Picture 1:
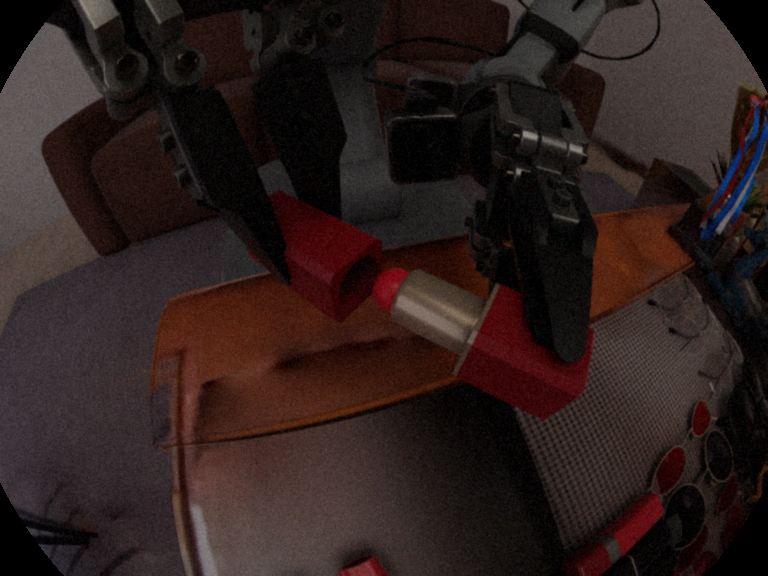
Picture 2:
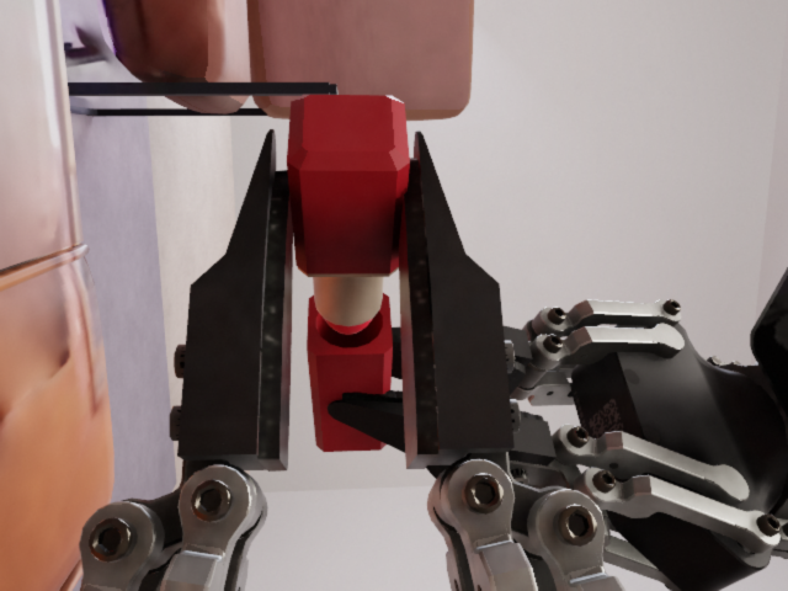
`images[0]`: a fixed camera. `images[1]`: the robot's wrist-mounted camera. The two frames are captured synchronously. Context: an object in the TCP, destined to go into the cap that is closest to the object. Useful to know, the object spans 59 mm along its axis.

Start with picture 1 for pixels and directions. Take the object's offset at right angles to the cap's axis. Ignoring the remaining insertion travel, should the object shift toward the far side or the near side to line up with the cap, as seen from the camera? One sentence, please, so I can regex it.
It should shift toward the near side.
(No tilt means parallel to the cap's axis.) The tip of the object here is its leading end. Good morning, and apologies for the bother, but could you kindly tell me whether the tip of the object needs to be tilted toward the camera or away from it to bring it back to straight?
Away
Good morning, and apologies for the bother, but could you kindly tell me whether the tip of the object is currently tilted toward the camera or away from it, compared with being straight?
Toward
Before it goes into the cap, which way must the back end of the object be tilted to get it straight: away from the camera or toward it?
The back end must be tilted 2.0° toward the camera.
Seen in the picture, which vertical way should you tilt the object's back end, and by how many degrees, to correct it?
Down, 4.6°
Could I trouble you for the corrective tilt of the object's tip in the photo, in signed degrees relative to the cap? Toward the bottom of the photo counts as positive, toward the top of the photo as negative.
-4.6°
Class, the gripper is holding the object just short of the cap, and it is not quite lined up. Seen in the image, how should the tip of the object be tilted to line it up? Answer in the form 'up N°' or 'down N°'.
up 4.6°
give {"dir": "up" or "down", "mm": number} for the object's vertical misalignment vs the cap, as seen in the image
{"dir": "up", "mm": 2.8}
